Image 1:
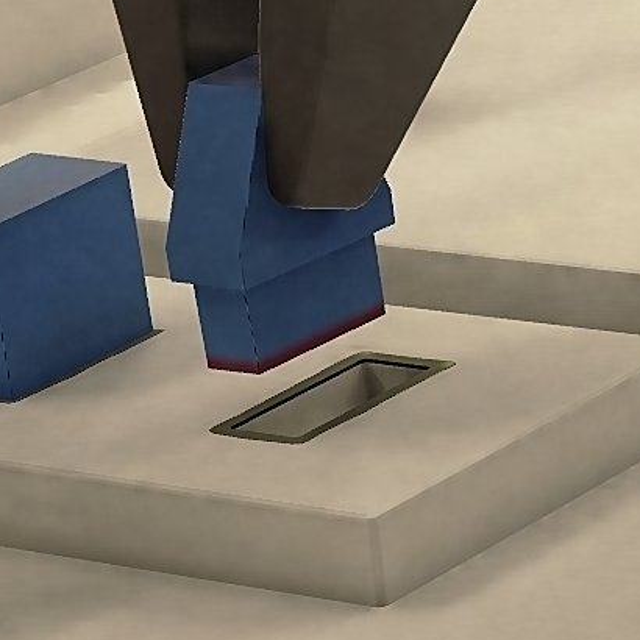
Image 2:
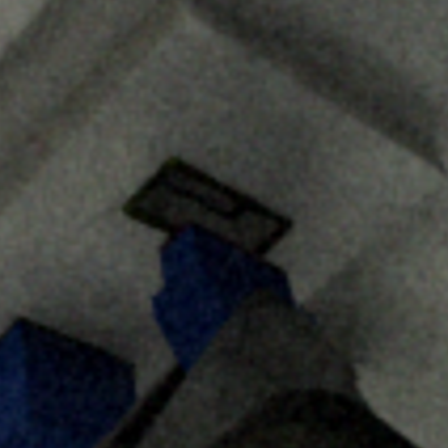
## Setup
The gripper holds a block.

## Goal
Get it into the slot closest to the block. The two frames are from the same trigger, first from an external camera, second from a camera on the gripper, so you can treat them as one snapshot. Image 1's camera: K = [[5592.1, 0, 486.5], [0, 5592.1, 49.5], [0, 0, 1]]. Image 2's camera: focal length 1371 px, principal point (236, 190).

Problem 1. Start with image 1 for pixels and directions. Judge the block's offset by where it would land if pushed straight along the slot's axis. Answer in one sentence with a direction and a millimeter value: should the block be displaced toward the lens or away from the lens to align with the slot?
It should be displaced 0.7 mm away from the lens.

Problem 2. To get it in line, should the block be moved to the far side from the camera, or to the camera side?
To the far side from the camera, 0.7 mm.

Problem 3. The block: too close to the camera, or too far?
Too close

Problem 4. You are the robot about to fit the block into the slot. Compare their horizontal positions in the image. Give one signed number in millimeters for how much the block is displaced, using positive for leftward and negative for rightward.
+2.5 mm

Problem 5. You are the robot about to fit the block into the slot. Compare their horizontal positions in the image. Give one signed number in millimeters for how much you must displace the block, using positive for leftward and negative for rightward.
-2.5 mm
